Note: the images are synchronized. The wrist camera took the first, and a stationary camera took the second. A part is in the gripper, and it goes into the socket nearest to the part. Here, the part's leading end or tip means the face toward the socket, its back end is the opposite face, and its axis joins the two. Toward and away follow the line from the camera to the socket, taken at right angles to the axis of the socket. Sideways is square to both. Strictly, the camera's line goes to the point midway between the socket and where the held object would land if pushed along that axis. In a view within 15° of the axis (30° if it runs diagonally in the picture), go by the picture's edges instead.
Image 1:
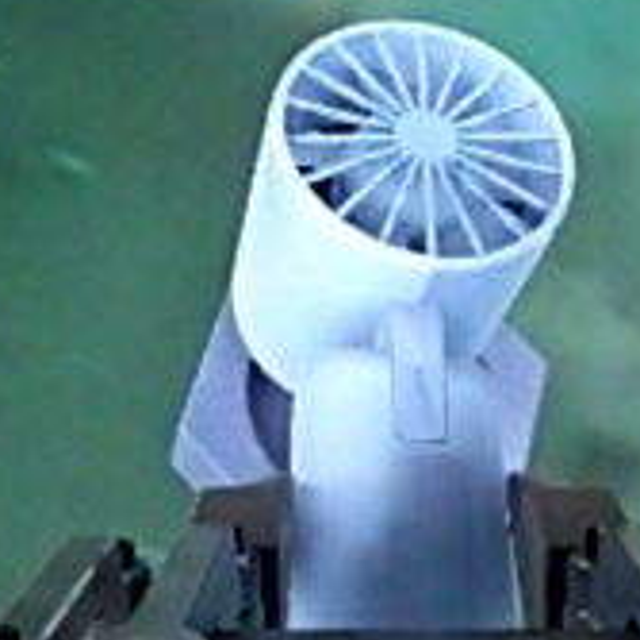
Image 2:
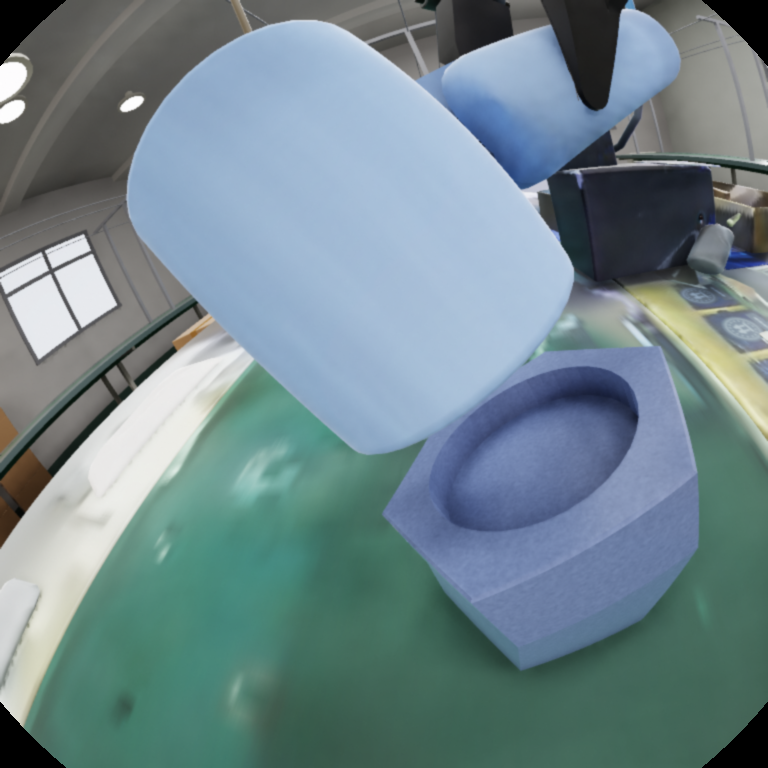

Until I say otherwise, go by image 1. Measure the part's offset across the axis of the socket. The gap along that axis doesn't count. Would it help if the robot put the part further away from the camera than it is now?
No

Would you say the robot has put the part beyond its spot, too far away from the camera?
Yes

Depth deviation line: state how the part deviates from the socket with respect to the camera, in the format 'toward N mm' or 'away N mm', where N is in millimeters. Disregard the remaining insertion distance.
away 2.0 mm

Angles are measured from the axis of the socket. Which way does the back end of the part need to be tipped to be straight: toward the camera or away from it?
The back end needs to be tipped toward the camera.

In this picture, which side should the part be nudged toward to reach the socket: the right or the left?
It should be nudged toward the right.
